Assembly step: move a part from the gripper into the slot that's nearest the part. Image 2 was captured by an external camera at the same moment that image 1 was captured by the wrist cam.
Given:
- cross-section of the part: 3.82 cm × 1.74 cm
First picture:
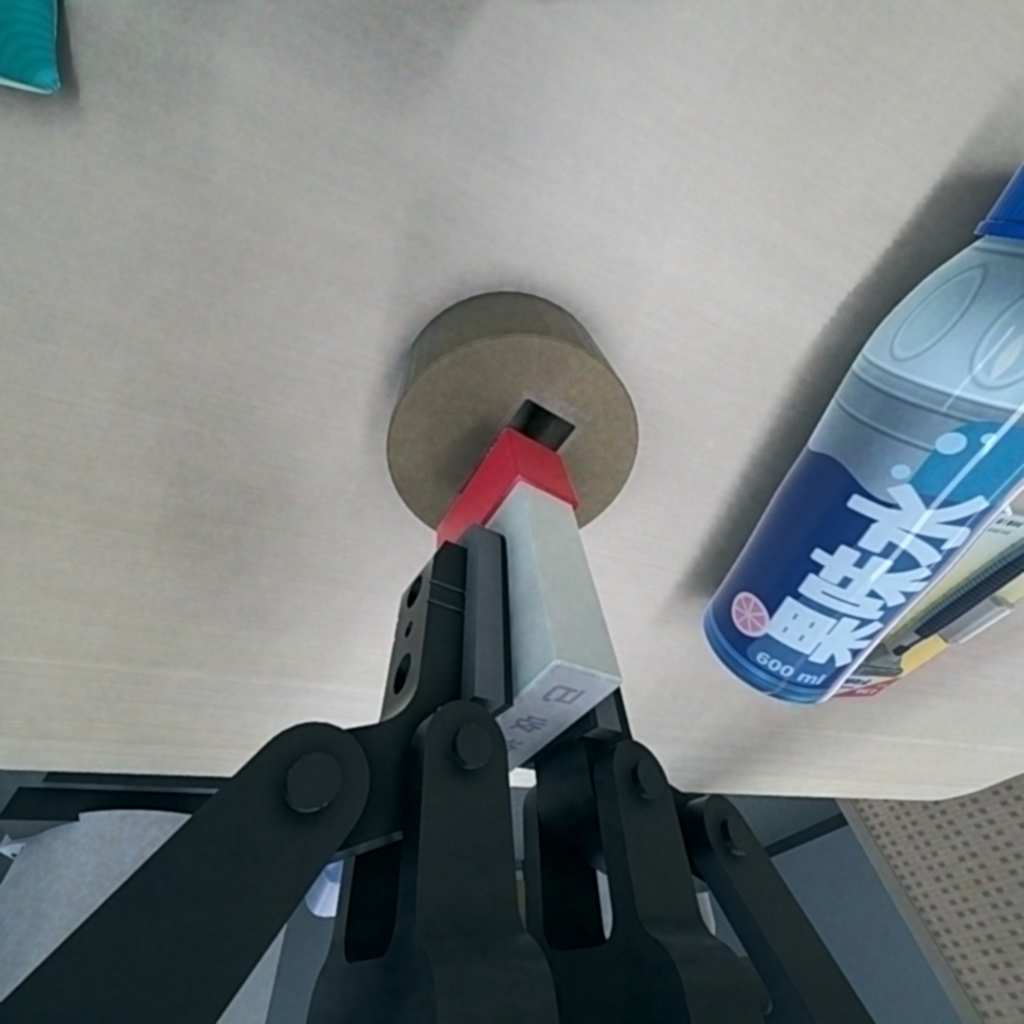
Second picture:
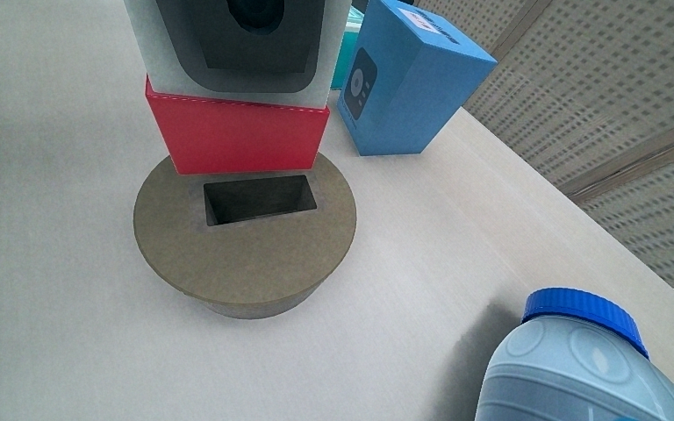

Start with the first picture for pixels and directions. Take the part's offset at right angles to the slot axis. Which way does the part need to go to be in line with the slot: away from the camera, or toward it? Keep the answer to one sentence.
It needs to go away from the camera.
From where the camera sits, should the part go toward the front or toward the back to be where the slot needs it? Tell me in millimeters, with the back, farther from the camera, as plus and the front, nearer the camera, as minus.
+1.7 mm
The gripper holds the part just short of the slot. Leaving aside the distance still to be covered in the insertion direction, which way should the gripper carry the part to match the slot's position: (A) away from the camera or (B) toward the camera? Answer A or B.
A
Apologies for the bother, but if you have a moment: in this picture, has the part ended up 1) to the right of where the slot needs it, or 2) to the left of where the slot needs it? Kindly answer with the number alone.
2
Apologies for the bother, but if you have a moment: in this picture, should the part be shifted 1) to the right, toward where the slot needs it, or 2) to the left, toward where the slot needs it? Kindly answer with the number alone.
1
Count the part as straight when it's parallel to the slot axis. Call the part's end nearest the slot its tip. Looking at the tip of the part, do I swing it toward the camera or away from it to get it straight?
Toward
